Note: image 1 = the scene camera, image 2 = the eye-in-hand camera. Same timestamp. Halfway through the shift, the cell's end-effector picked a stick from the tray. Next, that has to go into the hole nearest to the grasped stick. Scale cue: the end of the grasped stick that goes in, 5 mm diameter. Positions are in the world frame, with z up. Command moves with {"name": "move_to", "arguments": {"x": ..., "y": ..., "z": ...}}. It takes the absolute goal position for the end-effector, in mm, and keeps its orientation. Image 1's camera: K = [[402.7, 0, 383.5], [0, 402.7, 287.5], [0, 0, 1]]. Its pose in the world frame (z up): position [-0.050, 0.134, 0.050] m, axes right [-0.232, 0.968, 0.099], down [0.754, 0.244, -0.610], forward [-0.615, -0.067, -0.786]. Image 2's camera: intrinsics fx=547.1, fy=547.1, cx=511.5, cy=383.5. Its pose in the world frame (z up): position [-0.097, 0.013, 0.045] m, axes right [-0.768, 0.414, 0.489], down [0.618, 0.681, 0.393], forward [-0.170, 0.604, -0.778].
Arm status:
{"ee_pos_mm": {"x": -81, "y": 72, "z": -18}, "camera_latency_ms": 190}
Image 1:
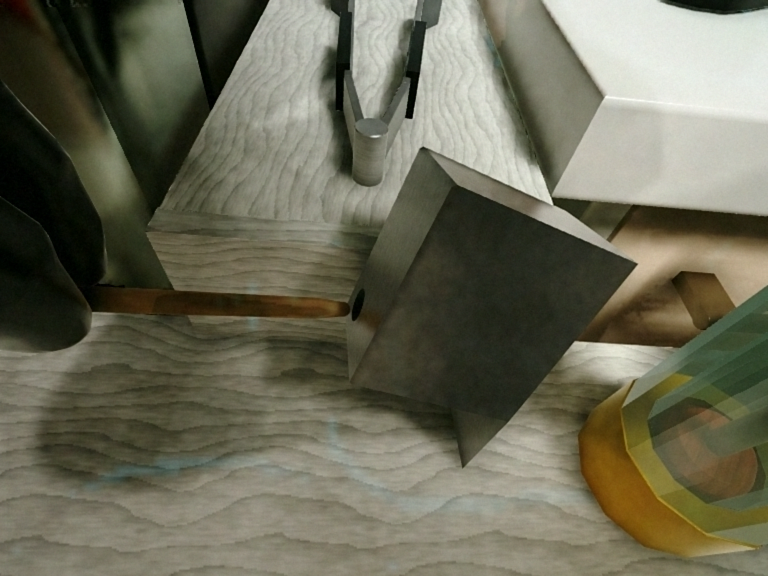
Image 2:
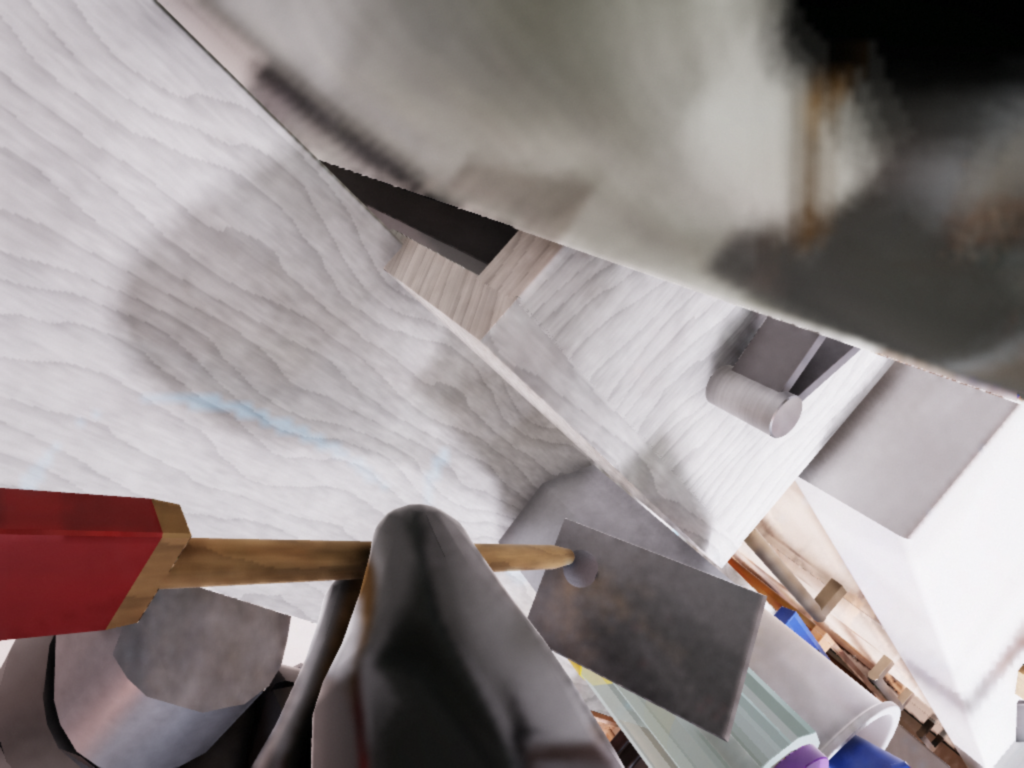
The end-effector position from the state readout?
{"x": -81, "y": 72, "z": -18}
